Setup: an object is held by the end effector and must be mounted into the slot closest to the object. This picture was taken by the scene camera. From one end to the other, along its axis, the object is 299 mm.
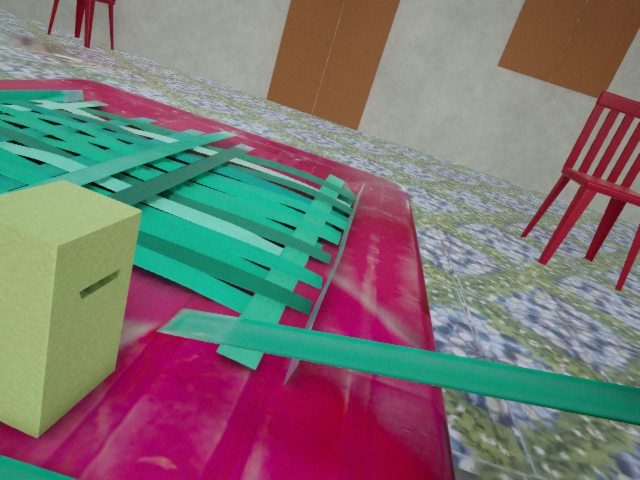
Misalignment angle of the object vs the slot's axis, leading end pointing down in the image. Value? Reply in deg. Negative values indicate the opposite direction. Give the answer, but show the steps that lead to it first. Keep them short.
Leading end at (169, 319)
50 mm back along its center line: (330, 350)
If it were straight, that would be at (323, 384)
The difference has a component of 33.5 px up in the image
At about 3.66 px/mm, that's 33.5 / 3.66 = 9.2 mm
Its rear end leans asin(9.2 / 50) = 11° that way, so its leading end points down in the image
So: +11

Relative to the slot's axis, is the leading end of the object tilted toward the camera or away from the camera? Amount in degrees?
away, 10 degrees

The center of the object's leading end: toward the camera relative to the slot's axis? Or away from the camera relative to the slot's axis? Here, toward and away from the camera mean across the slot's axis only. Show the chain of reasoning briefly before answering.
Leading end at (169, 319), slot at (101, 283)
Gap along the axis ≈ 18.1 mm
Pushed straight in, it lands at (116, 297)
Its miss has a component of 19.8 px away from the camera
Scale that way ≈ 1.65 px/mm
Offset = 19.8 / 1.65 = 12.0 mm
So: away

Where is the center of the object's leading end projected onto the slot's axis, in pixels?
(158, 307)
